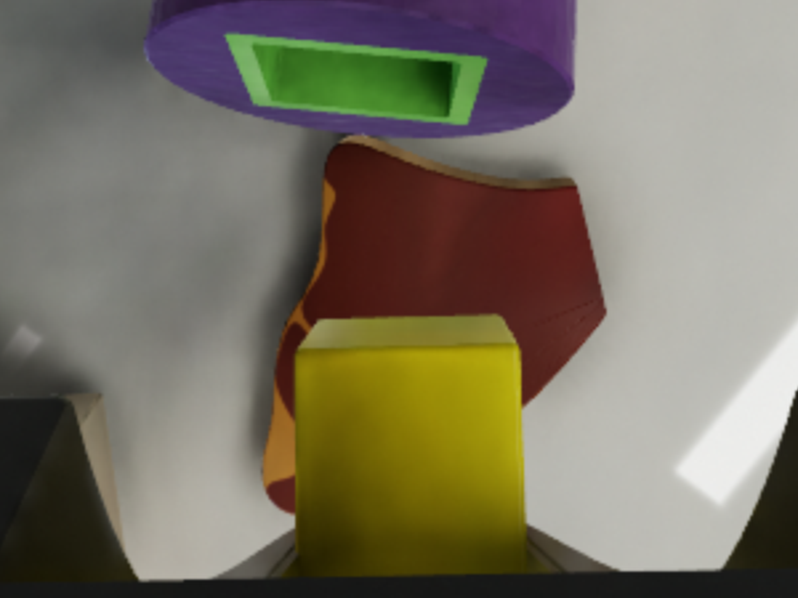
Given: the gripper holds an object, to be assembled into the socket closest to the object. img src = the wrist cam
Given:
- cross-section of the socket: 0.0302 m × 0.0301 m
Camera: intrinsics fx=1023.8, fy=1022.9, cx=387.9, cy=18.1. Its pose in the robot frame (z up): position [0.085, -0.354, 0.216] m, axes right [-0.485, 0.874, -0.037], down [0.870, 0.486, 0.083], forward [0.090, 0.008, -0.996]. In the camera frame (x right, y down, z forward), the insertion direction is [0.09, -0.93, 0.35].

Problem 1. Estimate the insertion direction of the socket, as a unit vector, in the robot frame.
[-0.82, -0.37, -0.43]

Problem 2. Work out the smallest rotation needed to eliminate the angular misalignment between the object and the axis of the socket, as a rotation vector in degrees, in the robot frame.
[8, -9, -6]

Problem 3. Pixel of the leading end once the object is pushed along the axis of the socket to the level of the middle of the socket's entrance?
(428, 87)

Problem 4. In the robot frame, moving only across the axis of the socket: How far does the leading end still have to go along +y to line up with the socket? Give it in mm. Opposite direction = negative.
-10

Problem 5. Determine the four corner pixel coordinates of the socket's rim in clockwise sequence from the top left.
(250, 43), (461, 62), (448, 118), (271, 101)

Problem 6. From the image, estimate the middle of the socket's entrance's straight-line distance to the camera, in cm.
16.0 cm

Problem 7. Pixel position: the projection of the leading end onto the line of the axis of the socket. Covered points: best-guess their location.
(331, 323)

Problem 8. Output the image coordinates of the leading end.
(408, 330)

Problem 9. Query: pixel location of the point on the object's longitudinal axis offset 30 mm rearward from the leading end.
(415, 555)

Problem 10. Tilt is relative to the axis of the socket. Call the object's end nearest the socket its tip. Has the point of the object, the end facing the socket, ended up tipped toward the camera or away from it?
Toward the camera

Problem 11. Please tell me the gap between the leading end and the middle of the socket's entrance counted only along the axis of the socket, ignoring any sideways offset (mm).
36 mm

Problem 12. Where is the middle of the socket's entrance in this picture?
(358, 83)

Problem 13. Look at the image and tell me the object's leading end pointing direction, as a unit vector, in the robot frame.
[-0.83, -0.50, -0.24]

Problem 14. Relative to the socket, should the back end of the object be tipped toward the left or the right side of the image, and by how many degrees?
Toward the left side, 7 degrees

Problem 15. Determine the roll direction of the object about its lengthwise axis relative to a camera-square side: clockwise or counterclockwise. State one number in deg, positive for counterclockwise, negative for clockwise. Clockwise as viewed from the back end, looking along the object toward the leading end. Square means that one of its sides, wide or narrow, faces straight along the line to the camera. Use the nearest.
1
